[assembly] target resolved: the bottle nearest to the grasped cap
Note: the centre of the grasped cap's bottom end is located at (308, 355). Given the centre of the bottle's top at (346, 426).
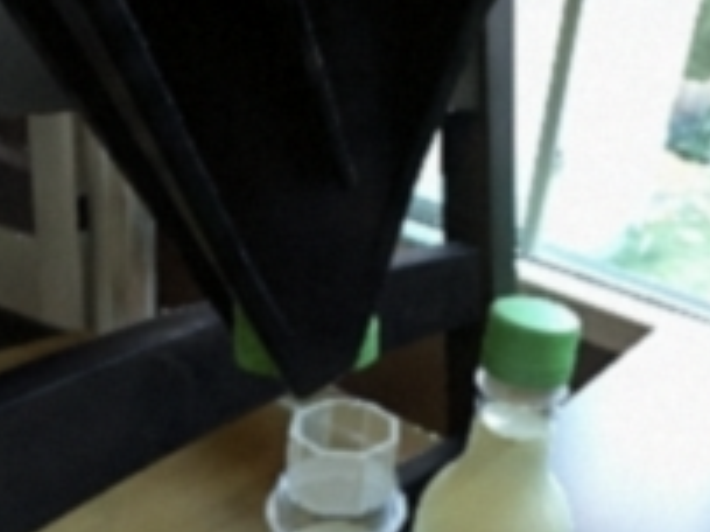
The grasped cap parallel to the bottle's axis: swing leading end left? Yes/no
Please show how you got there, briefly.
Leading end at (308, 355)
10 mm back along its center line: (307, 304)
If it were straight, that would be at (312, 307)
The difference has a component of 5.6 px left
At about 5.61 px/mm, that's 5.6 / 5.61 = 1.0 mm
Its rear end leans asin(1.0 / 10) = 6° that way, so its leading end points right
Answer: Yes
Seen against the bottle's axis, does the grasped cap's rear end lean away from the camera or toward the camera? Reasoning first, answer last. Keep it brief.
Leading end at (308, 355)
10 mm back along its center line: (307, 304)
If it were straight, that would be at (312, 307)
The difference has a component of 3.3 px away from the camera
At about 2.13 px/mm, that's 3.3 / 2.13 = 1.5 mm
Its rear end leans asin(1.5 / 10) = 9° that way, so its leading end points toward the camera
Answer: Away
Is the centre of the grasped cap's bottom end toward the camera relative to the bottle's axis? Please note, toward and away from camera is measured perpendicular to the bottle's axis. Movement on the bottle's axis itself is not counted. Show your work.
Leading end at (308, 355), bottle at (346, 426)
Gap along the axis ≈ 8.7 mm
Pushed straight on, it lands at (305, 395)
Its miss has a component of 29.5 px away from the camera
Scale that way ≈ 2.71 px/mm
Offset = 29.5 / 2.71 = 10.9 mm
Answer: No
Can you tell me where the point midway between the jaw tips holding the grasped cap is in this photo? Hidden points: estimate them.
(299, 358)
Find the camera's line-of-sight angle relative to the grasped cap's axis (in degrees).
72 degrees
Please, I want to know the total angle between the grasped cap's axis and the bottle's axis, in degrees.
11 degrees
